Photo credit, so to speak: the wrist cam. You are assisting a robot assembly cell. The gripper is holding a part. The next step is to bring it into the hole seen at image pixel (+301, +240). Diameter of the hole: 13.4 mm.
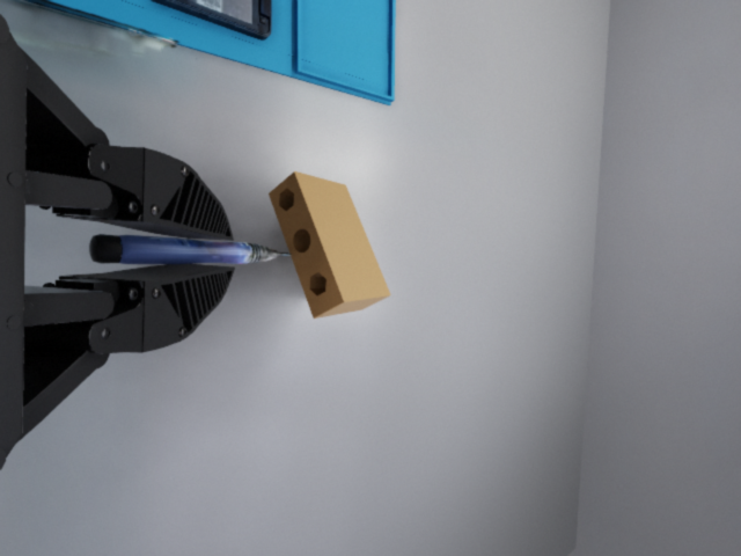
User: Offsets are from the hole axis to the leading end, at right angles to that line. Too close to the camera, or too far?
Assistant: Too far.

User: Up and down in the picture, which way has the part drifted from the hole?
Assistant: Down

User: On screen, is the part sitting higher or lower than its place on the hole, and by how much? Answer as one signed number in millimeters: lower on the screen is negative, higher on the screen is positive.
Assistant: -8 mm

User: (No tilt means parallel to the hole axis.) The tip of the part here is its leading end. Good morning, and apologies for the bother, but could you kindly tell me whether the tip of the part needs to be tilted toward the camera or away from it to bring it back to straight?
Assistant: Away

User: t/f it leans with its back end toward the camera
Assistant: false
